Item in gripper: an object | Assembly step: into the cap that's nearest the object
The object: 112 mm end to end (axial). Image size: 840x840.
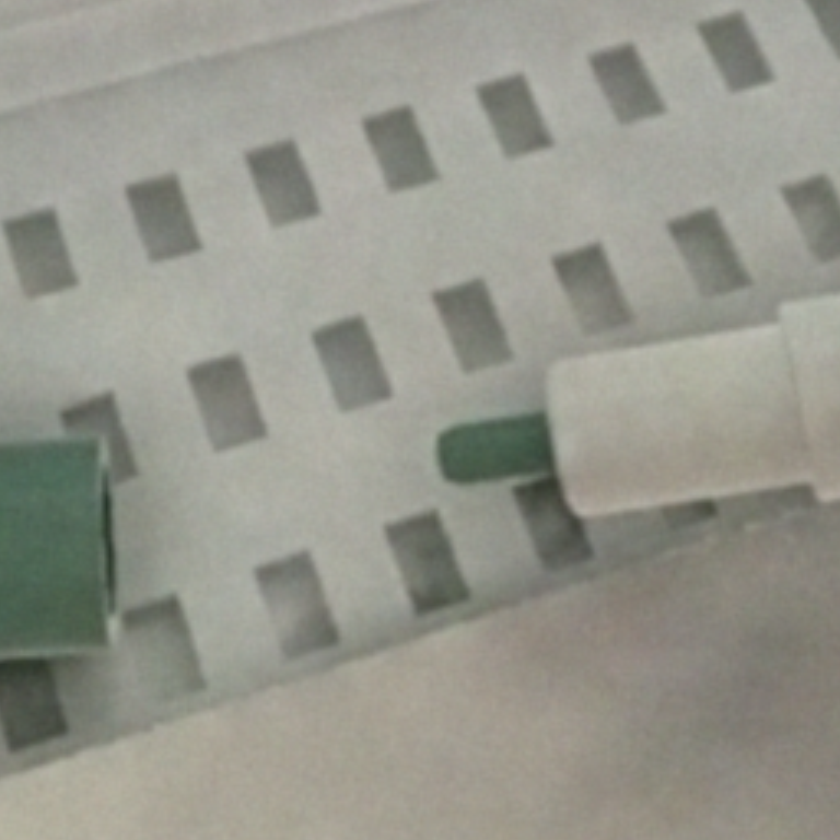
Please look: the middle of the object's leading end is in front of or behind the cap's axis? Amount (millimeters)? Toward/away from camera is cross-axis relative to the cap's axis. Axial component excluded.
Hard to tell from this view: probably between 12 mm in front and 1 mm behind. A closer look or another angle would help.
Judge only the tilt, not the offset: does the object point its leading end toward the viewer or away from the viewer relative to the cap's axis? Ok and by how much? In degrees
Away, 14°
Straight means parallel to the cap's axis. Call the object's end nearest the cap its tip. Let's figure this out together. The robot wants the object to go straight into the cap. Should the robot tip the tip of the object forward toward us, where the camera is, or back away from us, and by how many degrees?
Forward toward us, 14 degrees.
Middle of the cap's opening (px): (108, 540)
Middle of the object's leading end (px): (435, 459)
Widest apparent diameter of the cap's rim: 160 px
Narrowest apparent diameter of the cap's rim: 11 px
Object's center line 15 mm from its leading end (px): (668, 422)
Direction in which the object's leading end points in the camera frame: [-0.96, 0.19, 0.18]
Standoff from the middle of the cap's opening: 22 mm
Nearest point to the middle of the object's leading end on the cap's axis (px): (433, 517)
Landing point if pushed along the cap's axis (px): (100, 482)
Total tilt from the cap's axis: 14°
